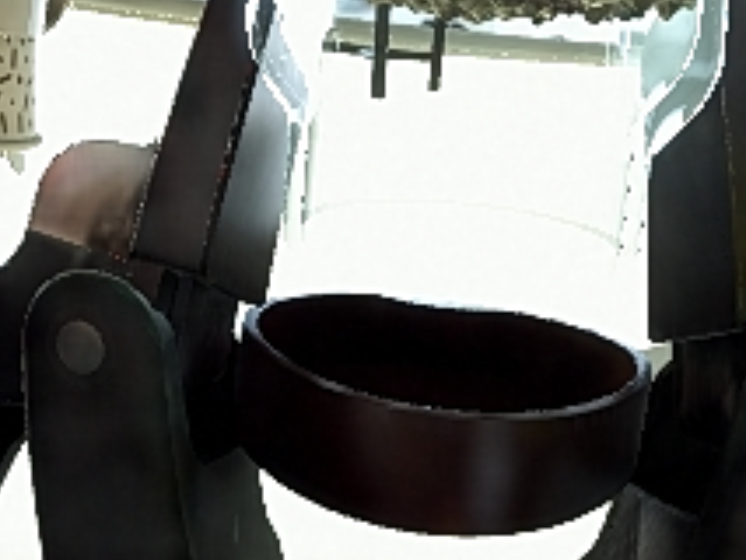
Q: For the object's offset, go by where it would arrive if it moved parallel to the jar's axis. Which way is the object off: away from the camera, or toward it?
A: toward
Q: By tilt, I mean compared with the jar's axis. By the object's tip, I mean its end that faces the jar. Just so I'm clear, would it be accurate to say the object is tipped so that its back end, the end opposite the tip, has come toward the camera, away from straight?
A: Yes
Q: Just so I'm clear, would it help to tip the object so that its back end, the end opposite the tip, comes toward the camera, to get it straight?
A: No
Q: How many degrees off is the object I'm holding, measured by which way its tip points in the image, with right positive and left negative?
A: 1.9°
